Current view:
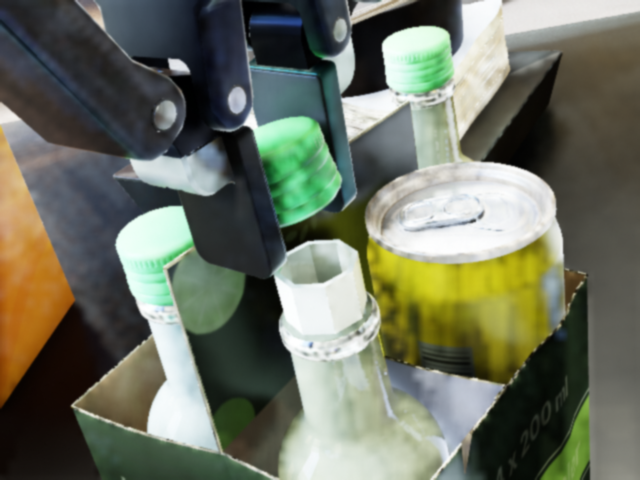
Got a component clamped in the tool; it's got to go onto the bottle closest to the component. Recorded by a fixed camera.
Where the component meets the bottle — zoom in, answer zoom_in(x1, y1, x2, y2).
zoom_in(230, 110, 450, 330)
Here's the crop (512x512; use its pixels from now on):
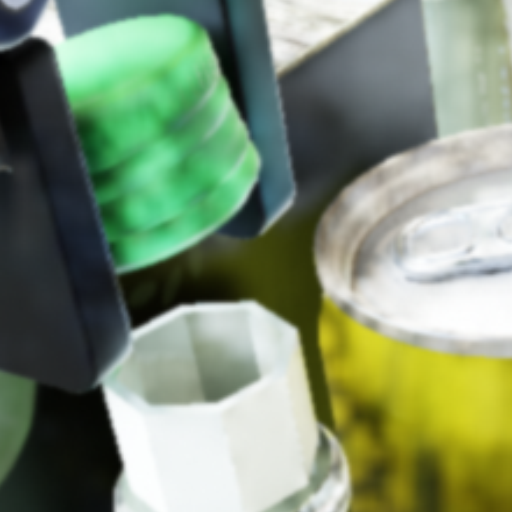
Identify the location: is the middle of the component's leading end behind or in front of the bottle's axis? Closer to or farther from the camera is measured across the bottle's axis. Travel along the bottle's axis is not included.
Behind
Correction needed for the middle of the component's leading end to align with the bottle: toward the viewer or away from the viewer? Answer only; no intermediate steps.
Toward
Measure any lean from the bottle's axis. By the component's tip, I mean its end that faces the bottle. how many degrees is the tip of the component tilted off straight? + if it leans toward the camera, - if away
+8°
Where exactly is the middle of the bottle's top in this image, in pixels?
(198, 355)
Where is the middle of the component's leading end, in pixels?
(145, 219)
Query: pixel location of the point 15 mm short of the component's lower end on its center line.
(89, 88)
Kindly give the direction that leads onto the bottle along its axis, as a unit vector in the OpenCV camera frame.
[0.19, 0.83, 0.53]
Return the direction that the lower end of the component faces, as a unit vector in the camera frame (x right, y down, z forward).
[0.35, 0.84, 0.41]
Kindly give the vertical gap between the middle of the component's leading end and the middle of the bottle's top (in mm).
13.7 mm
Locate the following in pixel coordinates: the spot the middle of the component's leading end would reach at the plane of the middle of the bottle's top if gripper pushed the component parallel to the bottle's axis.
(172, 330)
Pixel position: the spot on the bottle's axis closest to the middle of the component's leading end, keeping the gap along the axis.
(172, 243)
